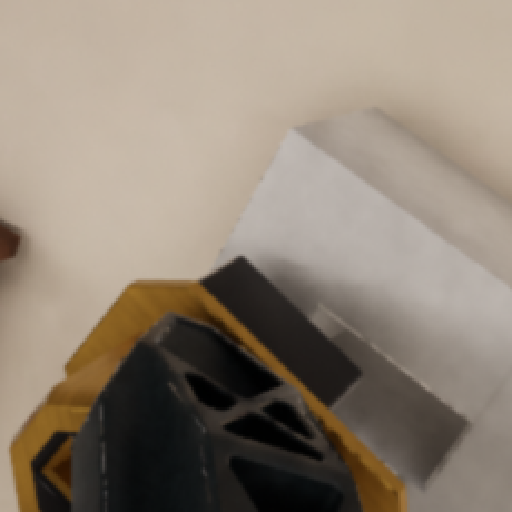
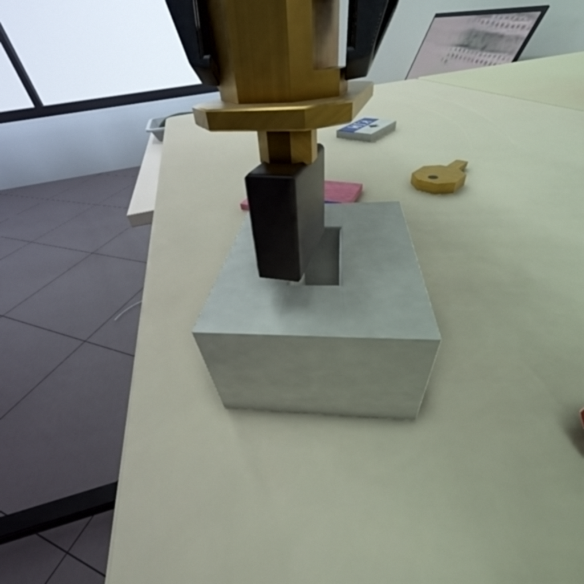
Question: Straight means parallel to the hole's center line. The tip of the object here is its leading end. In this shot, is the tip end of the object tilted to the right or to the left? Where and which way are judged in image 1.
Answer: It's tilted to the left.
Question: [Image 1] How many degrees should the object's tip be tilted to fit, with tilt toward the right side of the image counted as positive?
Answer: 3°
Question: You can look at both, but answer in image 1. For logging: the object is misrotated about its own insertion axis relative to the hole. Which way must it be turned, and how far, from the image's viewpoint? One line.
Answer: counterclockwise 10 degrees
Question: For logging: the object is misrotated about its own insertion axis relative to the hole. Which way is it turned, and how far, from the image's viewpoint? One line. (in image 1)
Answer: clockwise 10 degrees
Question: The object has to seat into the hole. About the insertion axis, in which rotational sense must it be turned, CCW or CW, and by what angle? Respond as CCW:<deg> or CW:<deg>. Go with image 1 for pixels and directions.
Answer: CCW:10
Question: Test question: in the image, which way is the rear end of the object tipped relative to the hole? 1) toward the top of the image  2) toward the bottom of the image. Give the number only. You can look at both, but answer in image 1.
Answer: 2
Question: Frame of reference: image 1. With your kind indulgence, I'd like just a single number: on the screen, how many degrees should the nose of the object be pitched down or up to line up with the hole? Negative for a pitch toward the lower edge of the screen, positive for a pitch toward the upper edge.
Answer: -3°
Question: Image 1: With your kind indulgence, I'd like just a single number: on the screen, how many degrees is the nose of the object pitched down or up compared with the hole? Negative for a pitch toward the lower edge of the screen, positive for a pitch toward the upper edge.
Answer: +3°
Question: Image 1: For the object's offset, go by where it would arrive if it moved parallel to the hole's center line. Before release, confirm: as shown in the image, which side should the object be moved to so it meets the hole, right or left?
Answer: Right
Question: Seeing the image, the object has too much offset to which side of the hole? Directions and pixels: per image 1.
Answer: The left
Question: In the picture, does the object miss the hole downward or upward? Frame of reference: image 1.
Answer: It misses upward in the picture.
